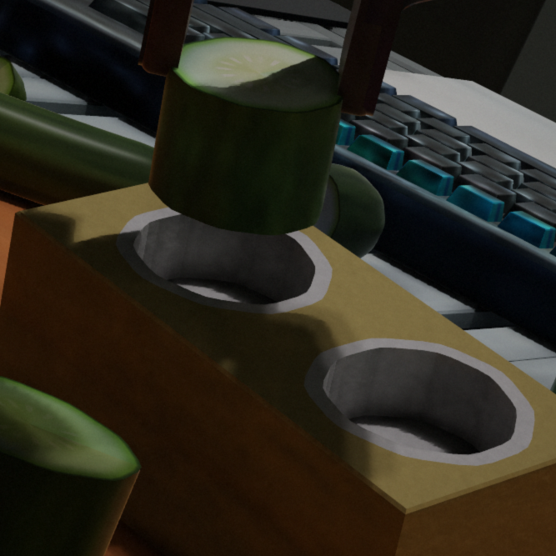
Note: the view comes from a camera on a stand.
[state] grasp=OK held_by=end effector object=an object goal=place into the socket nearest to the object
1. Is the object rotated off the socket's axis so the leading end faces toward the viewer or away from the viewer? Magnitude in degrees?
toward, 1 degree

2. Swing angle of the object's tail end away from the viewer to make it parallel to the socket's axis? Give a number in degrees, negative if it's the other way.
-1

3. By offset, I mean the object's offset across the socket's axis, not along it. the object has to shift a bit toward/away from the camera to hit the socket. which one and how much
away, 2.7 mm

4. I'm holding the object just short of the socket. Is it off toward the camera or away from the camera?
It's off toward the camera.
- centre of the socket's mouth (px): (226, 256)
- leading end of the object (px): (237, 193)
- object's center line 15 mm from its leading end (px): (251, 114)
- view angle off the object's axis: 65 degrees
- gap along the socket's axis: 14.0 mm
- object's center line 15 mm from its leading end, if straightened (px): (253, 115)
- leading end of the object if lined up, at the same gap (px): (240, 186)
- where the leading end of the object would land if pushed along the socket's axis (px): (223, 263)
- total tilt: 1 degree
